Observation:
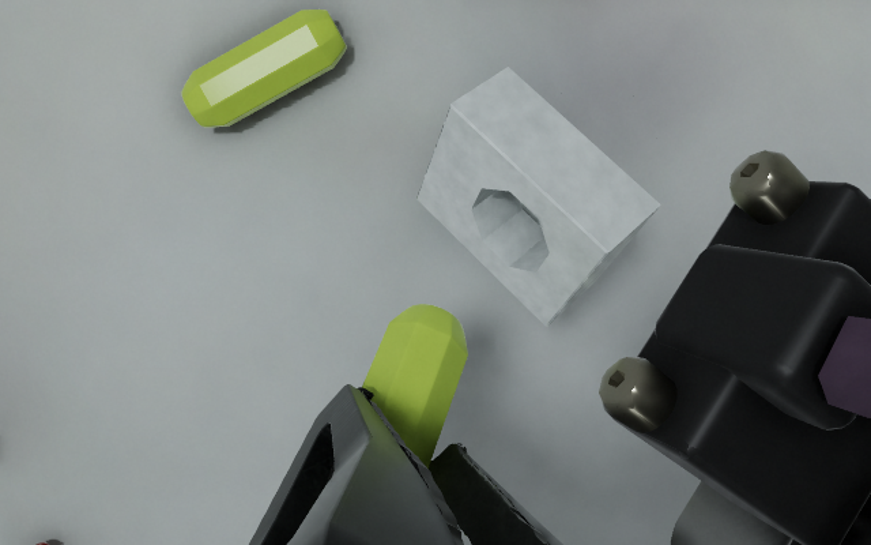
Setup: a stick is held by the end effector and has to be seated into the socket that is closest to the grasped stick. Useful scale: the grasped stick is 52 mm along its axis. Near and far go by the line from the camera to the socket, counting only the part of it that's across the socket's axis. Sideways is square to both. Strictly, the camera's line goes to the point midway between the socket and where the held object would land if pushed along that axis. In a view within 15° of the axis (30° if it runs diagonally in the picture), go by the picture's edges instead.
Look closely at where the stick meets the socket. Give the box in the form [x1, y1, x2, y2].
[220, 50, 690, 520]
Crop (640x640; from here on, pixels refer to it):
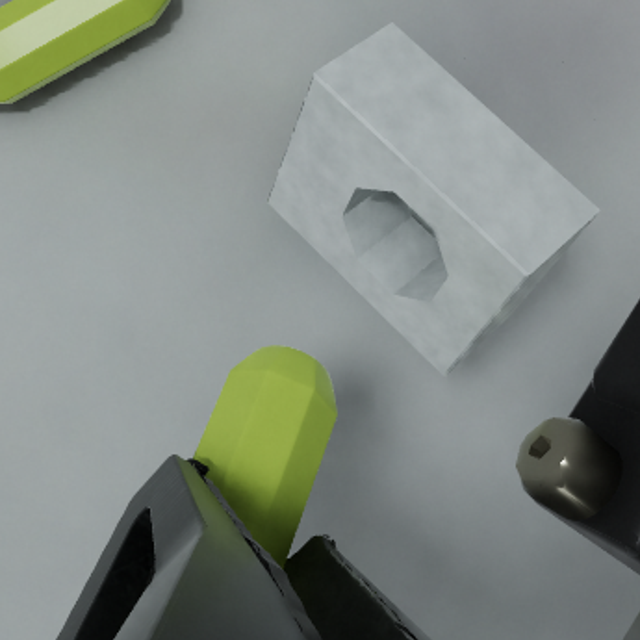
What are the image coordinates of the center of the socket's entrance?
x=393, y=245
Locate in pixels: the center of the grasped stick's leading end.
x=292, y=366
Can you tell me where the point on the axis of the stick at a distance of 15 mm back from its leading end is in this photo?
x=262, y=444
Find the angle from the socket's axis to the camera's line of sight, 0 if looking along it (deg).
55°
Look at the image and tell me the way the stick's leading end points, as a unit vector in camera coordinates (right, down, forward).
[0.32, -0.79, 0.52]
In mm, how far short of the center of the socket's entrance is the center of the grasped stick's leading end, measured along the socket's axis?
32.1 mm
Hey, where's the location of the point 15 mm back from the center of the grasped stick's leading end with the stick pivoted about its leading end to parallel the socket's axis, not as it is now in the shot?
x=227, y=420
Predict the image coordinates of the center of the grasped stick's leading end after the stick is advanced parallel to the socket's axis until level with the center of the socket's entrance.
x=415, y=265
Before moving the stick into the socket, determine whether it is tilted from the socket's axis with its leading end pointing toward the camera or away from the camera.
Away
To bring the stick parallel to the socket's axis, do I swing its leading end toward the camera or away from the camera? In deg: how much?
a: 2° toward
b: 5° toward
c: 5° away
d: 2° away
b
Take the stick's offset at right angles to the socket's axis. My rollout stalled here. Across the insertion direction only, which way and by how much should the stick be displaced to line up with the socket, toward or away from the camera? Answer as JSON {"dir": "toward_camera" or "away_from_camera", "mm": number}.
{"dir": "away_from_camera", "mm": 1.4}
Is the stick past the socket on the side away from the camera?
No
